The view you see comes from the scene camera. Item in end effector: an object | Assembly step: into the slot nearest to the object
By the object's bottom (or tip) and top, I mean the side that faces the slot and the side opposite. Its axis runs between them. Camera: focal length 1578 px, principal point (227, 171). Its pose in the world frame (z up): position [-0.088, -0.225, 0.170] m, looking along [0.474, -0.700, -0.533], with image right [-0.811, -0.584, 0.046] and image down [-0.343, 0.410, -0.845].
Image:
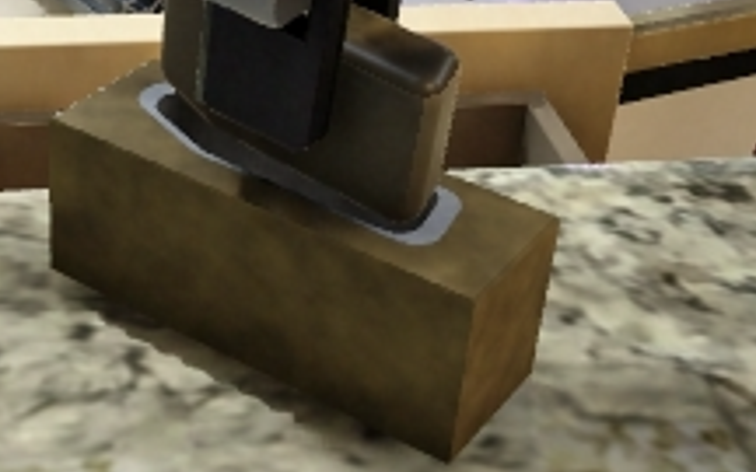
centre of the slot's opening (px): (284, 157)
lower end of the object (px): (286, 143)
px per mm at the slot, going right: 6.0
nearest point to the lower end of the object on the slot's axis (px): (285, 142)
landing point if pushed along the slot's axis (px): (284, 158)

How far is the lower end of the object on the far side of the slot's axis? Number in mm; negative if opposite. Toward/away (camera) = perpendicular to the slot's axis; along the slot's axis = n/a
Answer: -0.4

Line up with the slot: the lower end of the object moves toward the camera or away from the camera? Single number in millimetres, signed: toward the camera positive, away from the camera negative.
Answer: -0.4

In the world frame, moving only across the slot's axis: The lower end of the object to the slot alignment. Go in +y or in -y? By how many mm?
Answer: -y, 0.2 mm

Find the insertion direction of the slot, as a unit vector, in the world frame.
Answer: [0.00, 0.00, -1.00]

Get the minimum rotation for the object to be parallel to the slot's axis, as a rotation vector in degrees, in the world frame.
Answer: [4, 6, 0]

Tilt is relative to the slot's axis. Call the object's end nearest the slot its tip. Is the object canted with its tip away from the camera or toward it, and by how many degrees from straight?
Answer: Tip away from the camera, 6.5°
